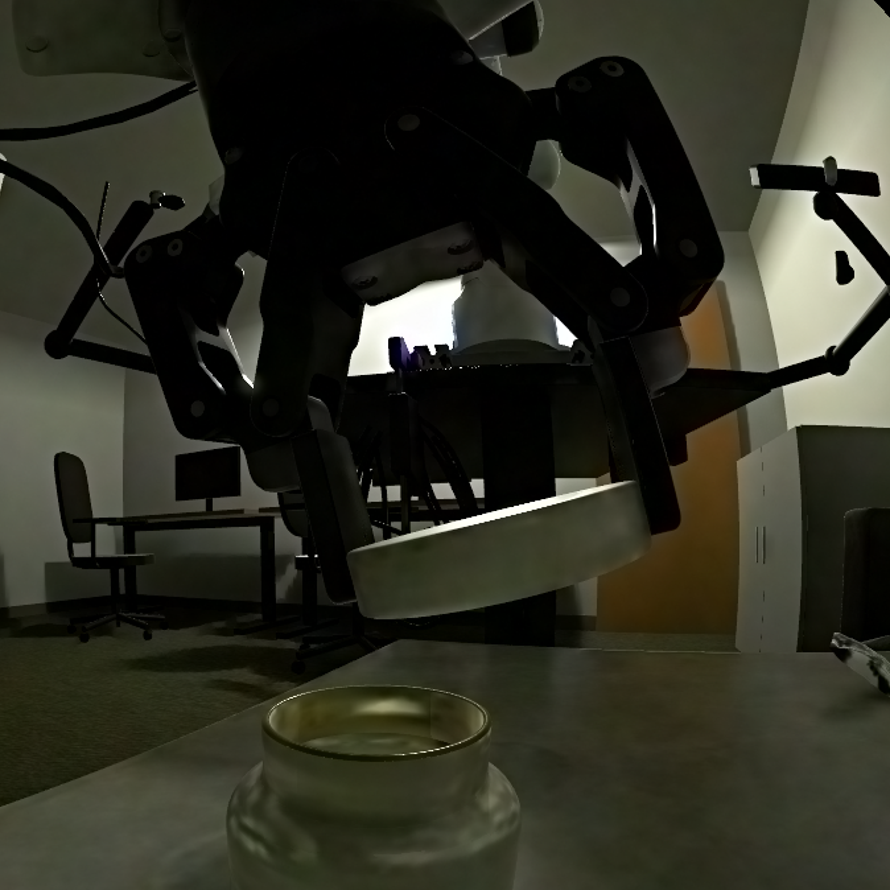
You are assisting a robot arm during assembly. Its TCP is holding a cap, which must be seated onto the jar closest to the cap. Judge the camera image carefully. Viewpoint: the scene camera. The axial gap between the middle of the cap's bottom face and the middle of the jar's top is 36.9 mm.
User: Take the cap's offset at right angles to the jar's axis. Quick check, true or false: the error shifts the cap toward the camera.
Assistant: True
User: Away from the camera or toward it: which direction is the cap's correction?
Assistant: Away from the camera.
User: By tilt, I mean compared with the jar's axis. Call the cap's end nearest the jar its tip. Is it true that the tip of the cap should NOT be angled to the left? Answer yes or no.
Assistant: no
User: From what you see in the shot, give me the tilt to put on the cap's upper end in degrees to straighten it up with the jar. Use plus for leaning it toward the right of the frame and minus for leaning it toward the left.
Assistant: 13°
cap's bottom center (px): (505, 575)
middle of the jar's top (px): (376, 713)
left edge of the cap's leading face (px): (361, 609)
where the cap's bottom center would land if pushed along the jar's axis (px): (499, 741)
